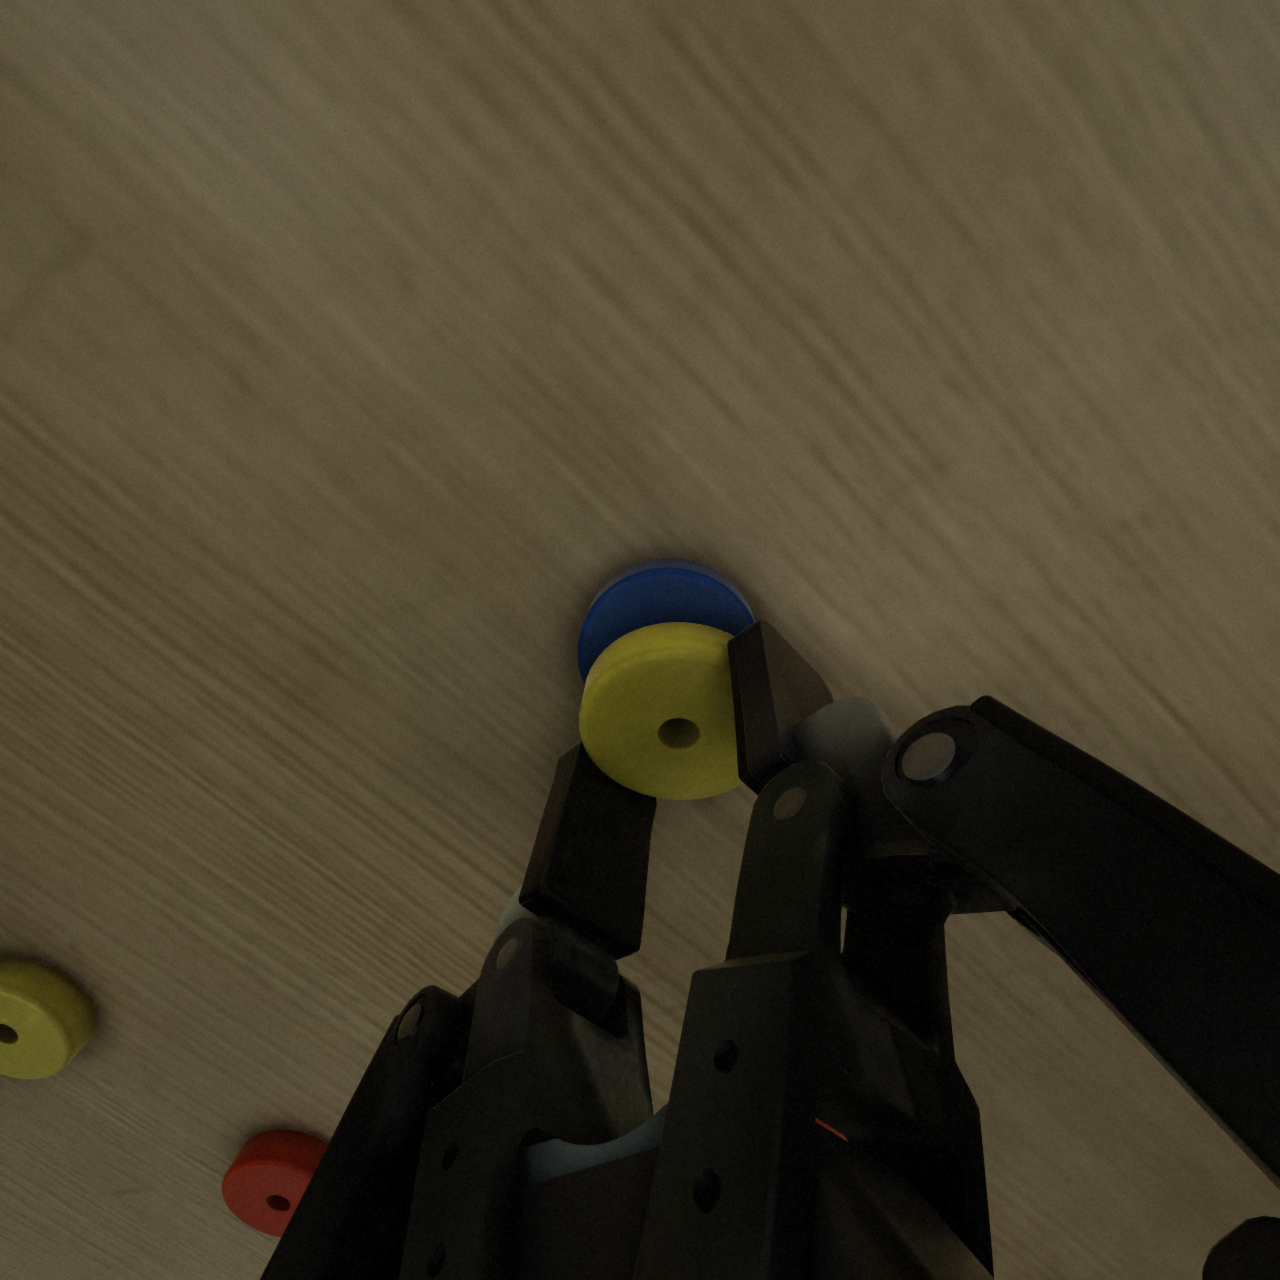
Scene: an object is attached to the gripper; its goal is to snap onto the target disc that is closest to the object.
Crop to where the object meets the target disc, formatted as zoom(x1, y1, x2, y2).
zoom(500, 510, 840, 850)
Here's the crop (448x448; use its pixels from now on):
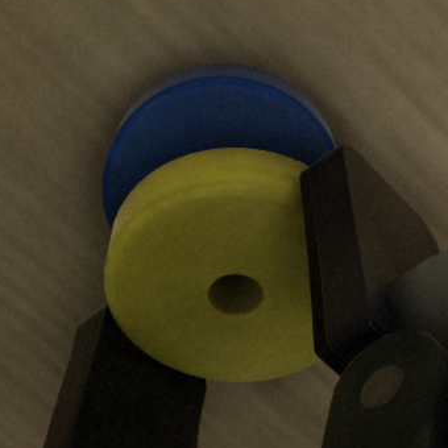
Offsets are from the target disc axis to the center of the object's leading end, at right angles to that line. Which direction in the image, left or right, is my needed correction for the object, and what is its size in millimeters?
Left, 2.5 mm
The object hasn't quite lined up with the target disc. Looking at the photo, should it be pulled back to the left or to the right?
It should be pulled back to the left.
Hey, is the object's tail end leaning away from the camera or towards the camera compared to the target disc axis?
away
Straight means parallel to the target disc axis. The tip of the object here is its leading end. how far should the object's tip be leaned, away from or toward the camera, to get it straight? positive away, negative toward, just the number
+15°
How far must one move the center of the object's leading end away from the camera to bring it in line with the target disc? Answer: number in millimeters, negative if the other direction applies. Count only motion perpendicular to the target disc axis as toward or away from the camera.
-5.3
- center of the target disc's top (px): (221, 196)
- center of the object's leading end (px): (235, 247)
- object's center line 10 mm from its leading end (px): (234, 294)
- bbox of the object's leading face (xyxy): [112, 144, 361, 336]
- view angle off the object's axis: 40°
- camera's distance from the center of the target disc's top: 13.7 cm
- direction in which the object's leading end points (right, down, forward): [0.06, -0.58, 0.82]
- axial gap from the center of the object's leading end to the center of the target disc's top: 6.7 mm
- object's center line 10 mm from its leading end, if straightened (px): (234, 278)
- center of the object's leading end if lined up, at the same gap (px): (220, 213)
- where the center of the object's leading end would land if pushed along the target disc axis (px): (236, 229)
